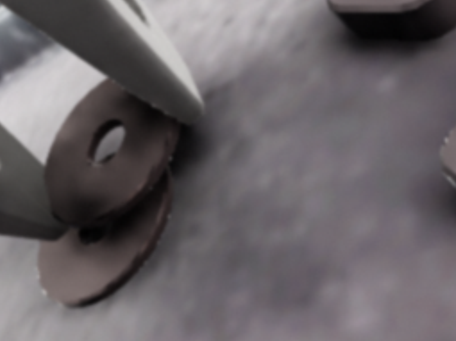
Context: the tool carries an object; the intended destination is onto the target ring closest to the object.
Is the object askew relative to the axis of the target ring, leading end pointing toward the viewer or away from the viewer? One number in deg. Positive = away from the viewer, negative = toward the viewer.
5
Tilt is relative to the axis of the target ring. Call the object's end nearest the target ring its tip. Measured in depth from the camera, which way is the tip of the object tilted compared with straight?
Away from the camera
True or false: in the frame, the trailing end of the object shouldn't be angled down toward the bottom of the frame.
True
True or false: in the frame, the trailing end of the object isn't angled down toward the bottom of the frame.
False
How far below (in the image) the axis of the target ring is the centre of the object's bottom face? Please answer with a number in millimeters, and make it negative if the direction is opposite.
-11
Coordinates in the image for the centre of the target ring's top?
(97, 221)
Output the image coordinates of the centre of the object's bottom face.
(113, 148)
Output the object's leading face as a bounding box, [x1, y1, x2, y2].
[50, 73, 183, 230]
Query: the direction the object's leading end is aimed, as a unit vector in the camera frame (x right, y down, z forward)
[0.64, 0.47, 0.60]
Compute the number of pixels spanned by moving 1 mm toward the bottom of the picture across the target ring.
6.1
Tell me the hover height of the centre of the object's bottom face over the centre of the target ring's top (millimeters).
4
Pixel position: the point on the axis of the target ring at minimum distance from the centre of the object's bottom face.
(79, 208)
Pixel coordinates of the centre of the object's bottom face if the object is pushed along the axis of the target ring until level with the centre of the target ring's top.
(131, 162)
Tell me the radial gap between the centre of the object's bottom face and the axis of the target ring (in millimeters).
11
